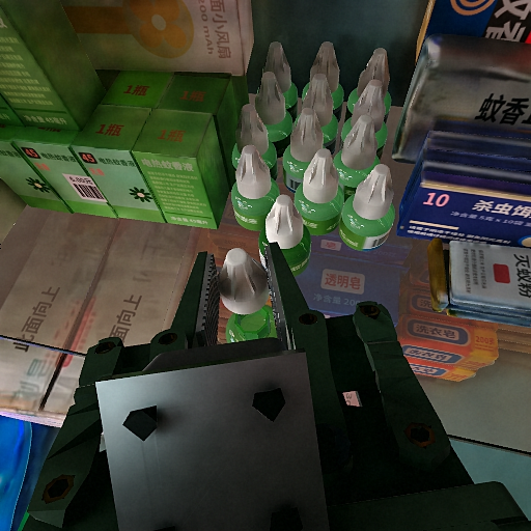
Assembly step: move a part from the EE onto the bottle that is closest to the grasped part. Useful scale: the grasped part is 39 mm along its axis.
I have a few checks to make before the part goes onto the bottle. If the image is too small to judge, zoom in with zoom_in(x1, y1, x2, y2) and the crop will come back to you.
zoom_in(180, 220, 310, 350)
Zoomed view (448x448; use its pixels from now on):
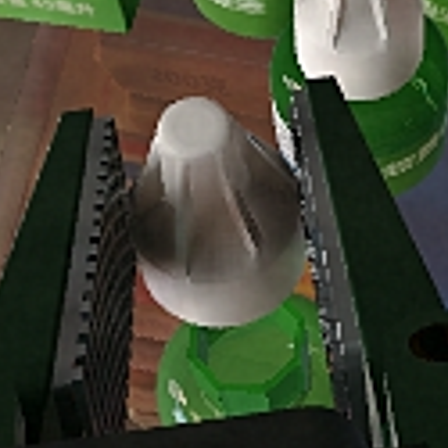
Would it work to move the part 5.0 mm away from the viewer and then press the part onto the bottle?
Not yet. That move goes the wrong way. Move the part 5.0 mm toward the viewer. Then slide it straight on.
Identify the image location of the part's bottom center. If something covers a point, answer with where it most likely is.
(223, 247)
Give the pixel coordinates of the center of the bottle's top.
(245, 336)
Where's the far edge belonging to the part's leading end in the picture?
(204, 175)
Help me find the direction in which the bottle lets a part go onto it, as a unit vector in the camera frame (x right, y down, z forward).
[0.06, 0.48, 0.88]
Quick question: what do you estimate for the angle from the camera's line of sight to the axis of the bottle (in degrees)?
21
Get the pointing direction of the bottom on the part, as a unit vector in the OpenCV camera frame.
[0.05, 0.47, 0.88]
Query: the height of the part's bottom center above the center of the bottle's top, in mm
26.9
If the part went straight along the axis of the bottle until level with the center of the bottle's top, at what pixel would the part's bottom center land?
(240, 310)
